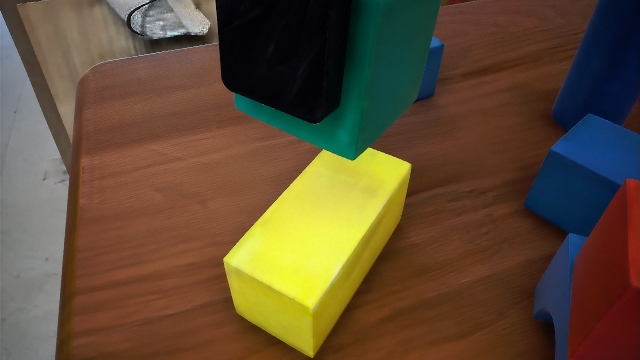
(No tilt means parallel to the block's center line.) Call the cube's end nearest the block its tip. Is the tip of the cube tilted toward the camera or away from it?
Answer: toward
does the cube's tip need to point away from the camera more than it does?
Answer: yes
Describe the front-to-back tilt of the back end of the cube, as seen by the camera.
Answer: Leaning away from the camera
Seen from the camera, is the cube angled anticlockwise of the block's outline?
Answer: No
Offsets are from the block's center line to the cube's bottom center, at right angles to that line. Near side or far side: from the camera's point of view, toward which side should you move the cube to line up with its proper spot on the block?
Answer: Far side
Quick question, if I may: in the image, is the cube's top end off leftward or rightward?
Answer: It is off 4° rightward.
